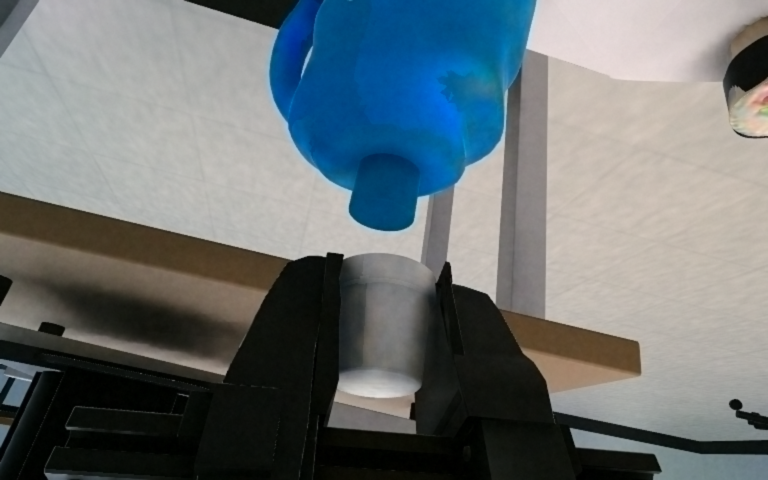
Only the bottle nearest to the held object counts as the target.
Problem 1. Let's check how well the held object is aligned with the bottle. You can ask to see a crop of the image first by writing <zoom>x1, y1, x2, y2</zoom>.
<zoom>220, 130, 560, 470</zoom>
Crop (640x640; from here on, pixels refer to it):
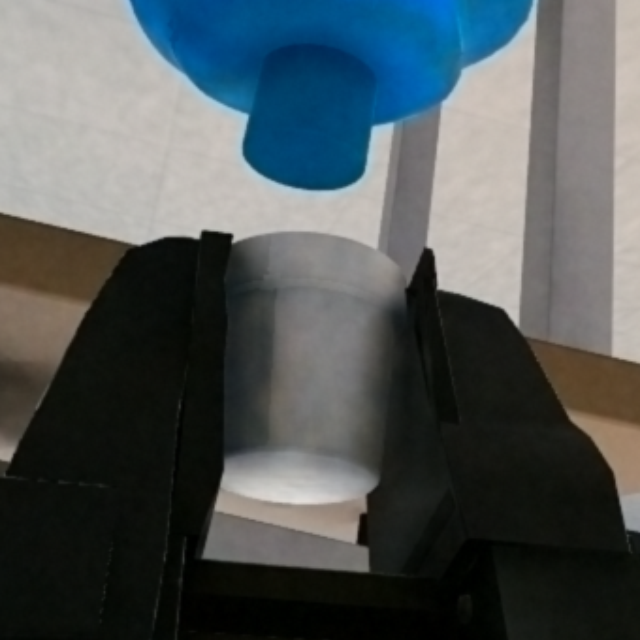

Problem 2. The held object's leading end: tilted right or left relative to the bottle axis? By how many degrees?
5° left

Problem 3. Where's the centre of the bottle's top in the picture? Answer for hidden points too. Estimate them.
[302, 163]

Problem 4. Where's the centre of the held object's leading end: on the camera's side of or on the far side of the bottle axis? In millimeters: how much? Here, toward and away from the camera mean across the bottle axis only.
6 mm to the far side

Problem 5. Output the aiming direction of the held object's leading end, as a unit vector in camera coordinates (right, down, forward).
[0.05, -0.83, 0.56]

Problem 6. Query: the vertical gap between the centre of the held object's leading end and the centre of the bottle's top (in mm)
13

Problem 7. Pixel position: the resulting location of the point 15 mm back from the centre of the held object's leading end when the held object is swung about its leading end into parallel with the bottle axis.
[284, 405]

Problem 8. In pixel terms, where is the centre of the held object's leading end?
[305, 284]

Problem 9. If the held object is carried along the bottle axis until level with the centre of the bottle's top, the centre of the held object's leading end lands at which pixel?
[321, 187]

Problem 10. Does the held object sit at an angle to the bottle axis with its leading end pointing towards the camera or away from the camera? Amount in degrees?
9° away

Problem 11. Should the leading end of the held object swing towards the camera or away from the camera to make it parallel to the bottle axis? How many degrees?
9° towards
